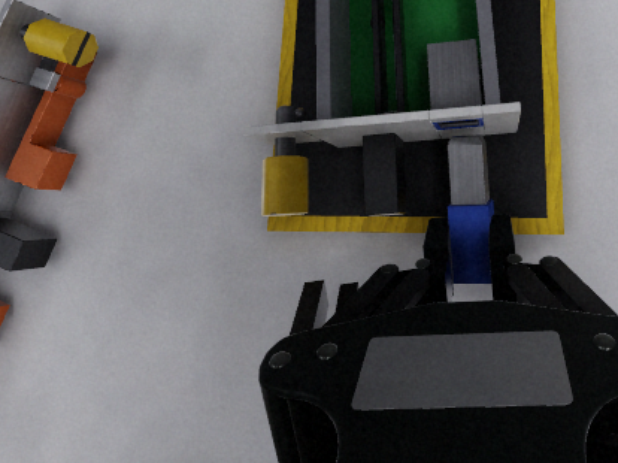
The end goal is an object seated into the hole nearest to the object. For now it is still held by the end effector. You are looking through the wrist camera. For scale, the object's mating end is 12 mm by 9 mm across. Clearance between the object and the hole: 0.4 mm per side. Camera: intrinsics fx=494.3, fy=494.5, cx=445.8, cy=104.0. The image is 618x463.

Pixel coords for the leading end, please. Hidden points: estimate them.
[466, 135]

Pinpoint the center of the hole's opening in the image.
[458, 124]

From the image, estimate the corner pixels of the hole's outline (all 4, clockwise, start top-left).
[437, 123], [477, 119], [478, 125], [440, 129]

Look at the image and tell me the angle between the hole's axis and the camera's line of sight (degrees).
78°

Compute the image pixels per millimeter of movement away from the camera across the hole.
0.6

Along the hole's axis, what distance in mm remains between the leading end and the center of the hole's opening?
3.7 mm

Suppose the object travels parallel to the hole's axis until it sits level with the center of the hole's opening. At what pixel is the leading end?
[465, 125]

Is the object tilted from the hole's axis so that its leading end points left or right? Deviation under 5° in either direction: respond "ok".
ok

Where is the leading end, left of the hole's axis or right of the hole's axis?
Right

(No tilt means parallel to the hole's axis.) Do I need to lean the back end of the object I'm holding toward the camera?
Yes.

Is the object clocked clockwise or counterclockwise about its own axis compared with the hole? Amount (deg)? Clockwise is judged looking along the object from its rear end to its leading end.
Counterclockwise, 8°

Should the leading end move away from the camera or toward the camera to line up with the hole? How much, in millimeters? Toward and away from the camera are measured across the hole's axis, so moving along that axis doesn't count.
Hard to tell from this view: probably between 6.0 mm toward and 5.0 mm away. I'd look again from closer, or from another side.
